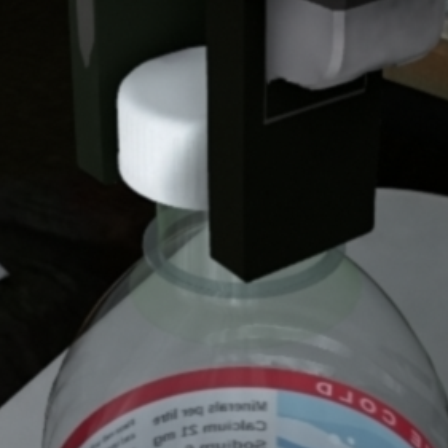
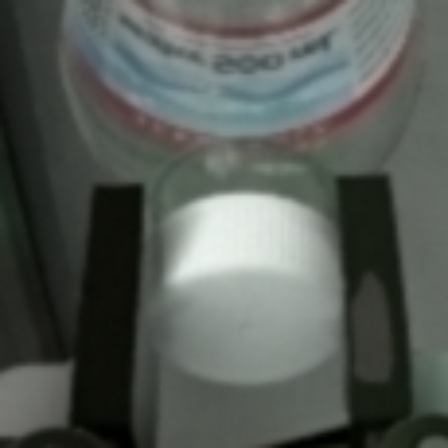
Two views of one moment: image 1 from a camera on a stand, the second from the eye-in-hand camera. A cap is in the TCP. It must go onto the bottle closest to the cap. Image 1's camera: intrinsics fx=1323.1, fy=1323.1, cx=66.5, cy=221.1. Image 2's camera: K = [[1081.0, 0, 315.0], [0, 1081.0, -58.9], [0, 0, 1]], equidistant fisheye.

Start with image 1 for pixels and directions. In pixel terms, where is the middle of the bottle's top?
(243, 235)
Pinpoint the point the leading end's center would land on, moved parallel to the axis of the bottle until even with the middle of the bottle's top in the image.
(222, 242)
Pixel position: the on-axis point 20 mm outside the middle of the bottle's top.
(241, 105)
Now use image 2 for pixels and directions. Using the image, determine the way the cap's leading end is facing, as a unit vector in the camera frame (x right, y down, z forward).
[-0.05, -0.54, 0.84]
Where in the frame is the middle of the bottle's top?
(244, 211)
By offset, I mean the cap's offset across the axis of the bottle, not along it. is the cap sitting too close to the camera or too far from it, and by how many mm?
too close to the camera, 3 mm
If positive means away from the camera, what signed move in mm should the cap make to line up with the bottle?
+3 mm
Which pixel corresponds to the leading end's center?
(246, 264)
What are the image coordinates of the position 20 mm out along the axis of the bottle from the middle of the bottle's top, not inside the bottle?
(246, 320)
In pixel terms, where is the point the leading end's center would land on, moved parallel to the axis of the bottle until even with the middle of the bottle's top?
(244, 195)
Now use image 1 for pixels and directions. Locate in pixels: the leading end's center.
(220, 159)
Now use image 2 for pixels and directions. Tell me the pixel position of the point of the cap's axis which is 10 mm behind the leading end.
(246, 322)
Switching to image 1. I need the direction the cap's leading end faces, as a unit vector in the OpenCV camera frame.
[0.07, 0.86, 0.50]
